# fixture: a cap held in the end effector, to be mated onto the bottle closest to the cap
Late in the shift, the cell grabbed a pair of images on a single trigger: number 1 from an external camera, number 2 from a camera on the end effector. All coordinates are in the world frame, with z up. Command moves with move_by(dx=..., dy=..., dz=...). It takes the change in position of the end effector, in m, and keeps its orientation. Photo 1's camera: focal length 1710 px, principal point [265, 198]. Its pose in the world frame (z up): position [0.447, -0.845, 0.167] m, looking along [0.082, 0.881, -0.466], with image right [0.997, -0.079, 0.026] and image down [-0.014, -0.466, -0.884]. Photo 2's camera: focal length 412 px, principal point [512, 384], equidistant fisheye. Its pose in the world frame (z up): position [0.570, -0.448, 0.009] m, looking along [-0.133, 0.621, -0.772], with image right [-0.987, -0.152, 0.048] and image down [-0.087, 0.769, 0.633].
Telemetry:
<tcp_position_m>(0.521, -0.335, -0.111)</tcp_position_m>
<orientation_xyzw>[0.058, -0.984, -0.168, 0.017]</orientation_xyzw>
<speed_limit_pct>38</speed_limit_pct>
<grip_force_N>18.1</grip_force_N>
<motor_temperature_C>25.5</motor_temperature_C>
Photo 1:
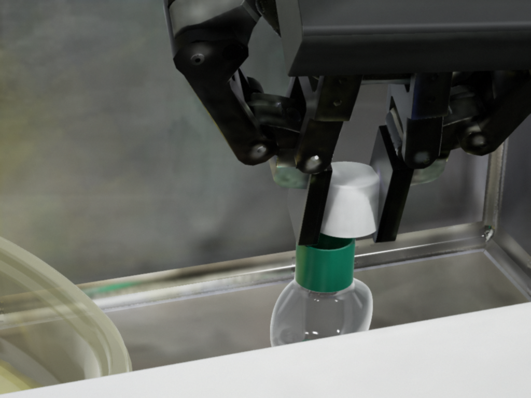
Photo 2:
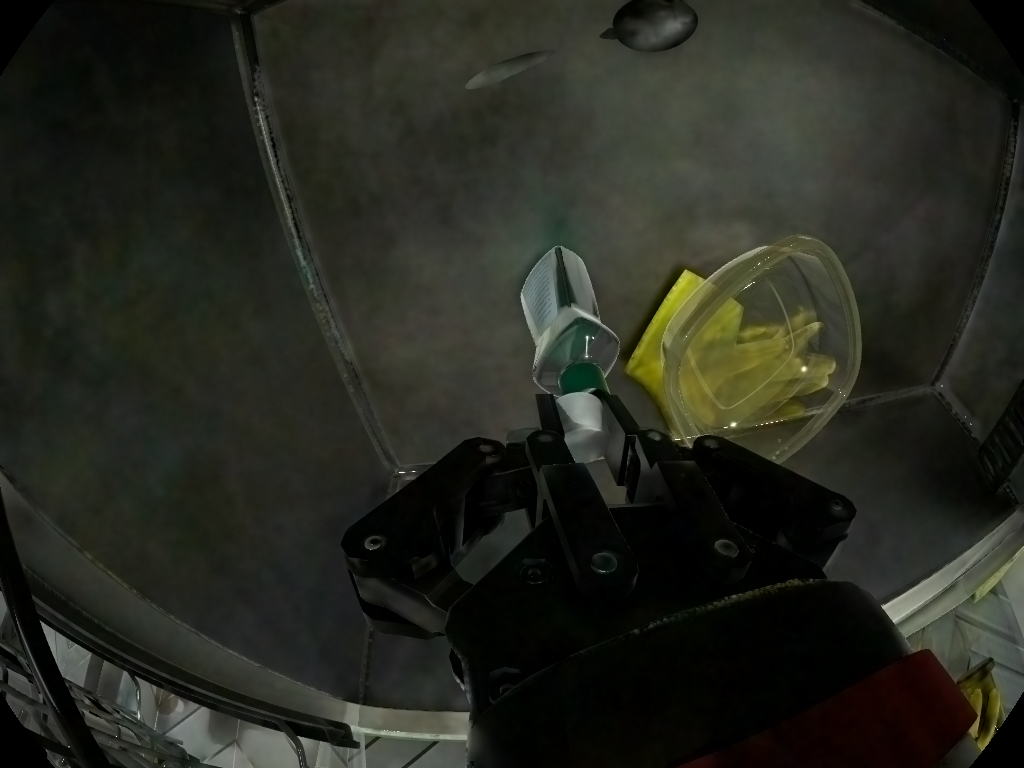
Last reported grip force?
18.1 N
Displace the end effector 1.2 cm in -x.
move_by(dx=-0.012, dy=0.000, dz=0.000)
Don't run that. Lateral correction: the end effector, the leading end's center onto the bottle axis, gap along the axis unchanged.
move_by(dx=-0.007, dy=0.000, dz=0.000)
